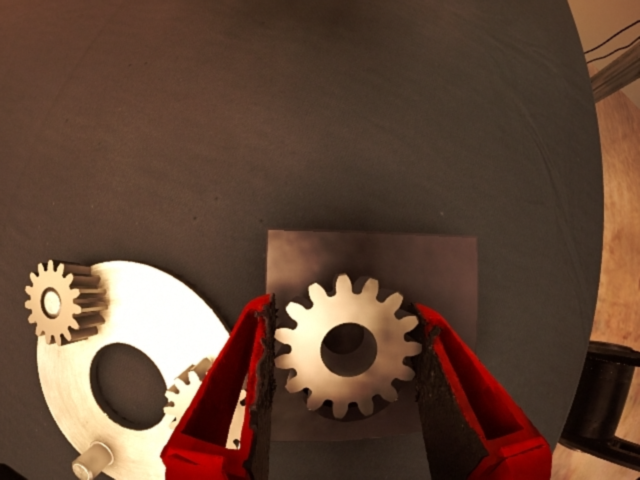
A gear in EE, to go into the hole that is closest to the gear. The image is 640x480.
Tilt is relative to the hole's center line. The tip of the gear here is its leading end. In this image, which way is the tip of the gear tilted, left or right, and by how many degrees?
Right, 6.3 degrees

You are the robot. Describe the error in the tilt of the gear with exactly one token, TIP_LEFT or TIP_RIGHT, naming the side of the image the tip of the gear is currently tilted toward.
TIP_RIGHT

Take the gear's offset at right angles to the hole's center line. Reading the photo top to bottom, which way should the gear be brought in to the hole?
Toward the bottom

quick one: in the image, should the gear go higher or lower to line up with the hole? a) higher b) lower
b

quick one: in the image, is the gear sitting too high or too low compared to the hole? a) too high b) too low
a

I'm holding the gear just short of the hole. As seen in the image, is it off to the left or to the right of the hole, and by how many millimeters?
To the left, 6.5 mm

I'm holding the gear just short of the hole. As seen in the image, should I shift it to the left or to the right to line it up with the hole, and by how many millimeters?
To the right, 6.5 mm
